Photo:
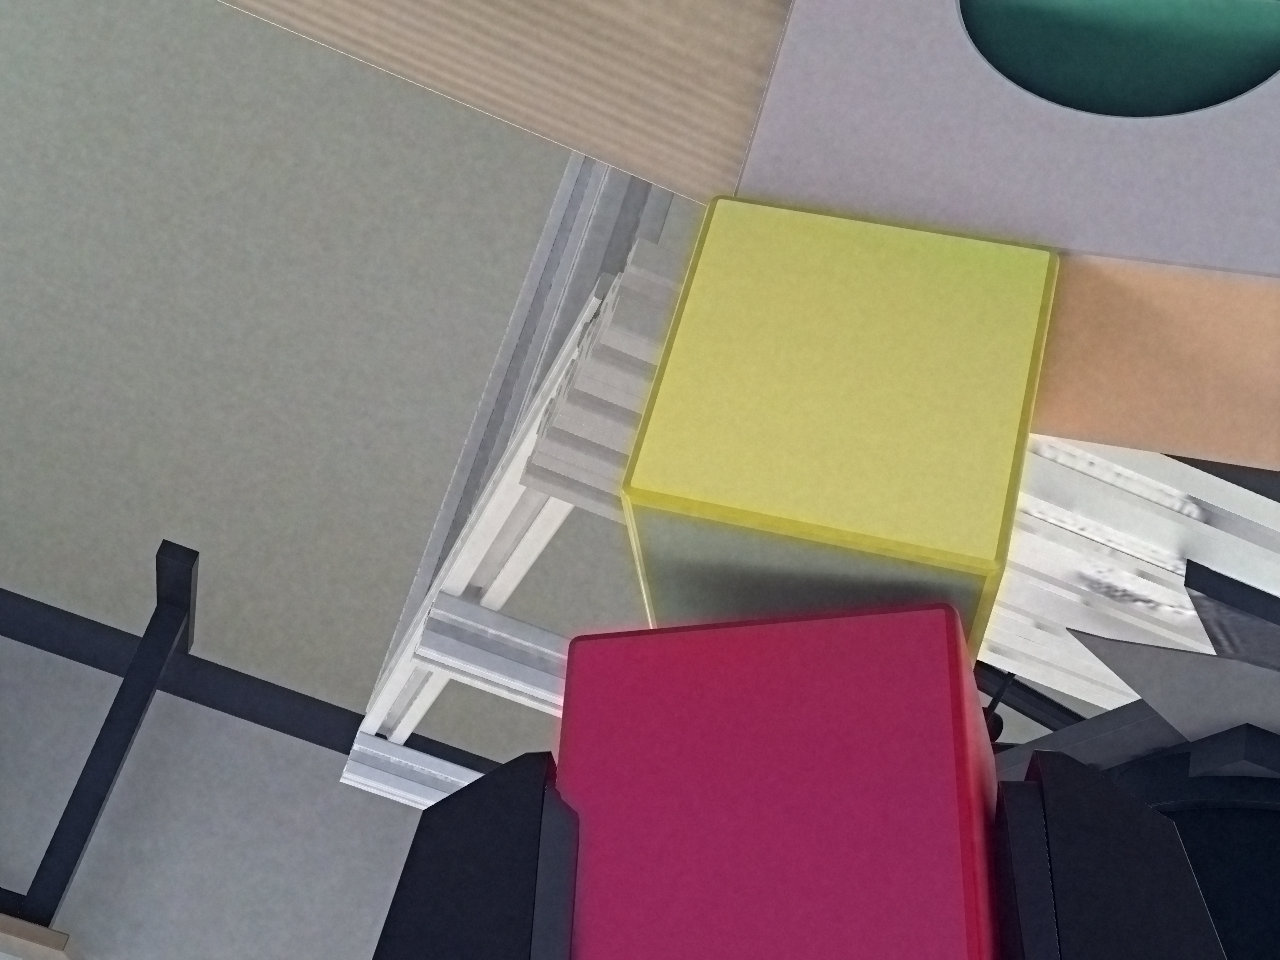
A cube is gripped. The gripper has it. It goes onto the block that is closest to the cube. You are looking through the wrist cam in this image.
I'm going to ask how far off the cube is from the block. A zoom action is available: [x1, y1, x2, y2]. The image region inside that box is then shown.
[390, 180, 1170, 960]
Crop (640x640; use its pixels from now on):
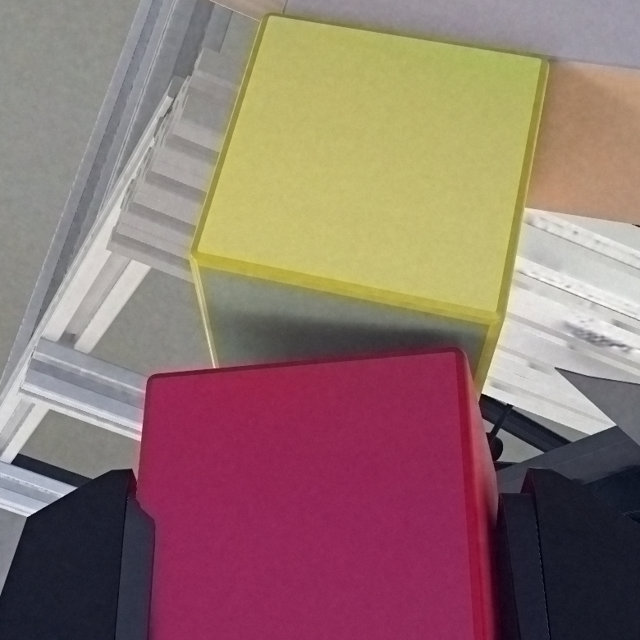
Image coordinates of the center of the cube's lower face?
(330, 421)
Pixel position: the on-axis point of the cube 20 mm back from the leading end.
(330, 618)
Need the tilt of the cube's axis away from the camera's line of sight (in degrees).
64.6 degrees
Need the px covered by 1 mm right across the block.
10.0
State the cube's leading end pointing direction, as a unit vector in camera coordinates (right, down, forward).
[0.06, -0.83, 0.55]
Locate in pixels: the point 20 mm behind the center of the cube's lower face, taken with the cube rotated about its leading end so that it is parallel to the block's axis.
(284, 616)
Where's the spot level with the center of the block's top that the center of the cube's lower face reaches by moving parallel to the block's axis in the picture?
(341, 373)
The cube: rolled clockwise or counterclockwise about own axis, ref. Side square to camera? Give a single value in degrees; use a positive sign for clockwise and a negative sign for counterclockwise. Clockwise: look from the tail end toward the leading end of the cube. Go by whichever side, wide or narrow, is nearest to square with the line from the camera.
-11.8
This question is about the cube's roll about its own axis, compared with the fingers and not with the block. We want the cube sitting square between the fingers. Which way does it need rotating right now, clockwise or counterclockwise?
It needs rotating clockwise, by 11.9°.
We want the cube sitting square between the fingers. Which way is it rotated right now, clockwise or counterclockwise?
Right now it's rotated counterclockwise, by 11.9°.
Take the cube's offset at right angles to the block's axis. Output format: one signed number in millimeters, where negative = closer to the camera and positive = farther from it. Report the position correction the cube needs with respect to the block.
-4.9
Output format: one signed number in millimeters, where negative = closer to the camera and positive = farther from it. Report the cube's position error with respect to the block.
4.9
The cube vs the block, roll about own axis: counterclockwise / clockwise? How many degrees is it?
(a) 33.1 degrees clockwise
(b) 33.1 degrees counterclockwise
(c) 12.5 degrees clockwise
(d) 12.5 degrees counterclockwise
d
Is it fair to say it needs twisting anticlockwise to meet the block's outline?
No
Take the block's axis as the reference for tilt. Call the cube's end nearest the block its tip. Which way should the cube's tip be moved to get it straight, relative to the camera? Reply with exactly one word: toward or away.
toward
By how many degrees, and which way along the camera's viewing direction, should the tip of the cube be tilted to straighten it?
6.8° toward the camera
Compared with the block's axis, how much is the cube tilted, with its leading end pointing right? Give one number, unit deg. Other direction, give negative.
-12.0
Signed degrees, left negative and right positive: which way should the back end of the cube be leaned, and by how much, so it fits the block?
-12.0°
